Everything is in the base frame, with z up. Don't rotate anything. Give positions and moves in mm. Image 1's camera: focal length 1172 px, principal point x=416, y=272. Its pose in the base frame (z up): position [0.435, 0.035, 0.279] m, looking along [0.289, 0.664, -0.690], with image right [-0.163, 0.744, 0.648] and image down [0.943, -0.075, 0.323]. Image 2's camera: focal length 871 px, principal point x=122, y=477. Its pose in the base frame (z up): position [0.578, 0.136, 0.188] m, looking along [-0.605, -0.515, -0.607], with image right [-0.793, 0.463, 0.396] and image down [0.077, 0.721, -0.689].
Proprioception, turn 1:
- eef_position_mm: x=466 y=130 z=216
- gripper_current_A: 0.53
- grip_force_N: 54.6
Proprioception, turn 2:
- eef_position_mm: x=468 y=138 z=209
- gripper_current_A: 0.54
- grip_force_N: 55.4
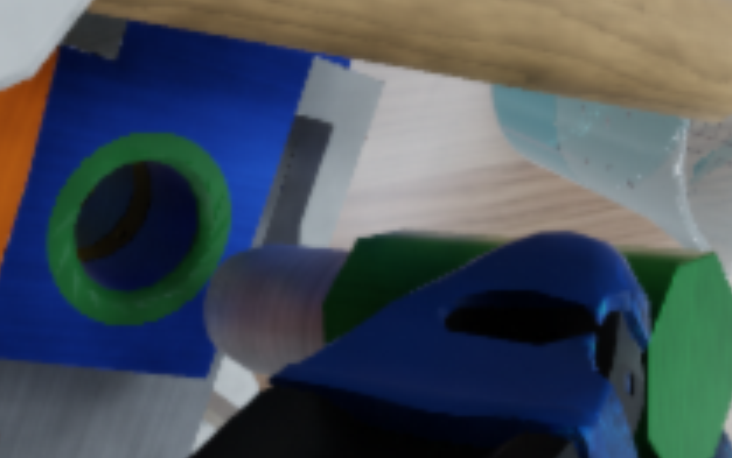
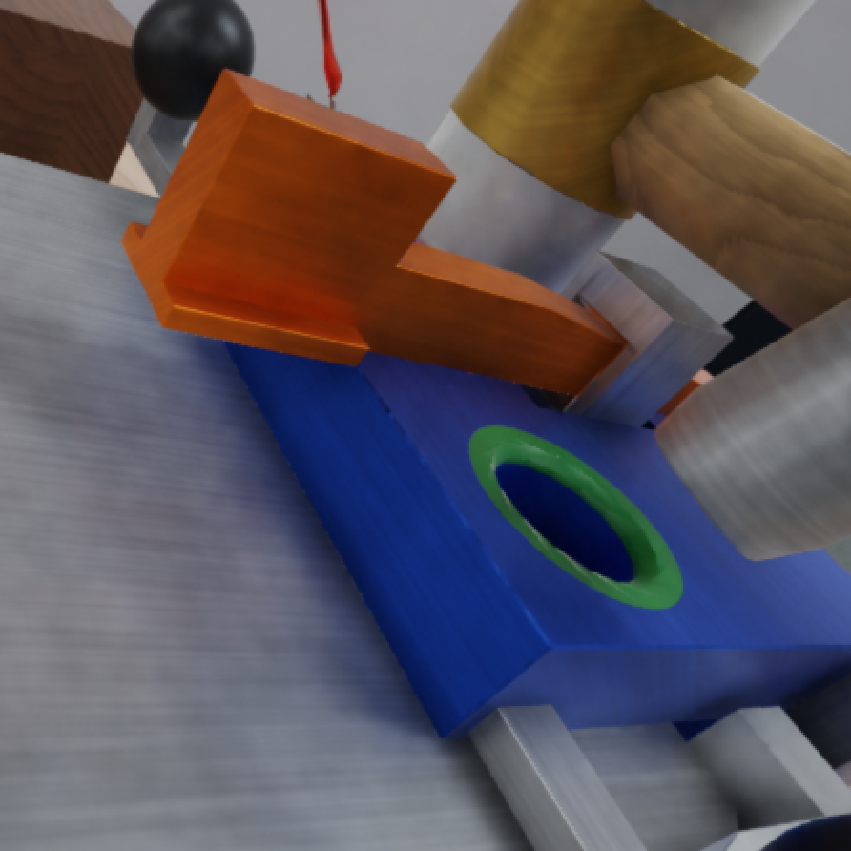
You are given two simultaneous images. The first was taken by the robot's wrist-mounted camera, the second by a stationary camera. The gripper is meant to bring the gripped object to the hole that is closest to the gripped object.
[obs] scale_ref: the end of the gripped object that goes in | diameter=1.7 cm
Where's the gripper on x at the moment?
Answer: 468 mm

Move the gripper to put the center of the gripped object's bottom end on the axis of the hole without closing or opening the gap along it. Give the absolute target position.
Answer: x=461 y=130 z=209

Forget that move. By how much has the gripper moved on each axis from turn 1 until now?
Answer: x=2 y=8 z=-7

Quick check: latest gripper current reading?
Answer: 0.54 A
